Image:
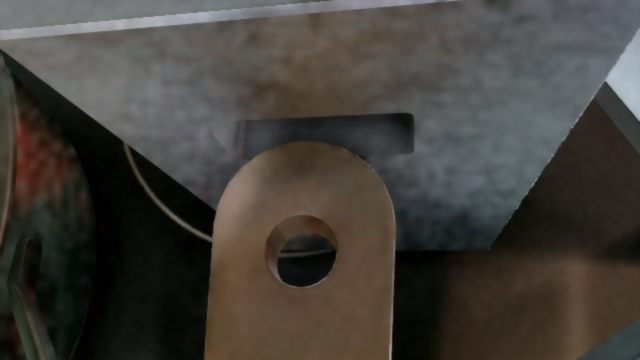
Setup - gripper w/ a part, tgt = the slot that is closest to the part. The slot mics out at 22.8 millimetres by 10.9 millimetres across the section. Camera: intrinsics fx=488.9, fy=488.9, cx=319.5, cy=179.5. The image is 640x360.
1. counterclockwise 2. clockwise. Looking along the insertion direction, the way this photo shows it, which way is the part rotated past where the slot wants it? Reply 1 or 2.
2

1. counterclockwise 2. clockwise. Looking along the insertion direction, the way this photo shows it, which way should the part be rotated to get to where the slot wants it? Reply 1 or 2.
1

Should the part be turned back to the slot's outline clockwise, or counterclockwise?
counterclockwise

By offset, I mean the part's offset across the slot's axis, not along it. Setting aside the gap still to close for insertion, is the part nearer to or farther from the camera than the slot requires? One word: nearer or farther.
farther
